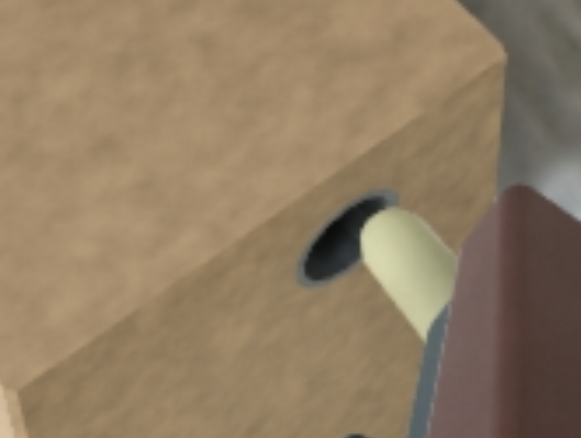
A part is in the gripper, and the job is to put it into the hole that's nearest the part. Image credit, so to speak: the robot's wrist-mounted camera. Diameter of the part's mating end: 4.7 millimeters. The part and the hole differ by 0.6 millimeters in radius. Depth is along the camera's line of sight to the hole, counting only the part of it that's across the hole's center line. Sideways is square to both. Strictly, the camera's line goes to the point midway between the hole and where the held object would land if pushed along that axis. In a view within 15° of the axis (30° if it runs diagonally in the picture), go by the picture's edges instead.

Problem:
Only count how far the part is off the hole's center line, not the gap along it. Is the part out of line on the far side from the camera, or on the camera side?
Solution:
On the camera side, 7 mm.

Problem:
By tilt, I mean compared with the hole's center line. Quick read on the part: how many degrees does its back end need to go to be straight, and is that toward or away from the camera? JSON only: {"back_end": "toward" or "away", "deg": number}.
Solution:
{"back_end": "away", "deg": 8}

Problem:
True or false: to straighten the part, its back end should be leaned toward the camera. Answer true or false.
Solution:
false

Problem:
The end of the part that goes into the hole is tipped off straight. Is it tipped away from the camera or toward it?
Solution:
away
